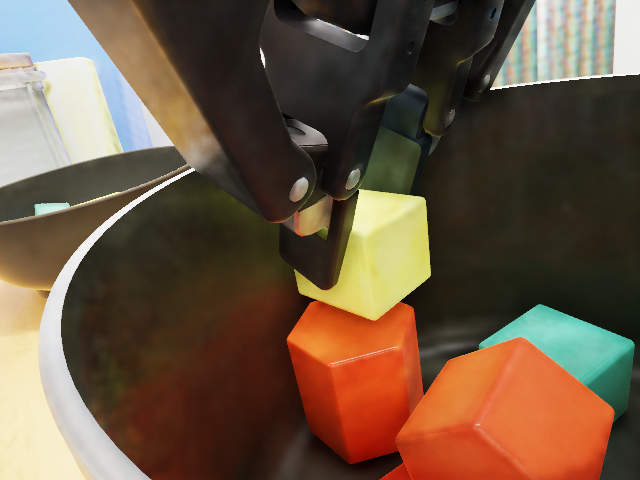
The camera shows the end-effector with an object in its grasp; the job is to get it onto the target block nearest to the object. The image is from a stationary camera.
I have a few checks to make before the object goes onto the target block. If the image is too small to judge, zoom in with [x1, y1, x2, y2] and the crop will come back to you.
[270, 170, 510, 410]
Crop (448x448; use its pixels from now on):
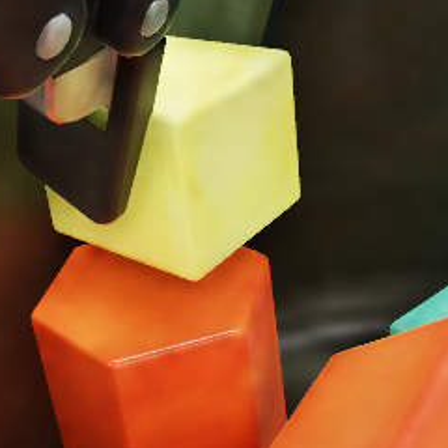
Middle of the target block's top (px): x=150, y=283
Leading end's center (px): x=176, y=216
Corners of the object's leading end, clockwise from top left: x=51, y=232, x=159, y=163, x=303, y=200, x=197, y=286
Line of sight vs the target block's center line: 56°
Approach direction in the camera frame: [0.18, 0.90, 0.40]
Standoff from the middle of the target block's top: 6.8 mm
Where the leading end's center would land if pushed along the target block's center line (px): x=181, y=249
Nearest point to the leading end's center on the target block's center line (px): x=144, y=249
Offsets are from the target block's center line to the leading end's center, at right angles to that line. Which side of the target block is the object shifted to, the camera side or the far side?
The far side, 9.2 mm.
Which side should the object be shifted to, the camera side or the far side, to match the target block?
The camera side, 9.2 mm.
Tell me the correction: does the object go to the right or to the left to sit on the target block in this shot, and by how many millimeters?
To the left, 6.4 millimeters
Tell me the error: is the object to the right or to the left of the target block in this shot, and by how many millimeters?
To the right, 6.4 millimeters
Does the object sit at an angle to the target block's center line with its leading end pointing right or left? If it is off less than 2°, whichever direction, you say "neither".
neither
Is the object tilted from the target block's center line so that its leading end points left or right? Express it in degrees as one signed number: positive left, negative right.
1
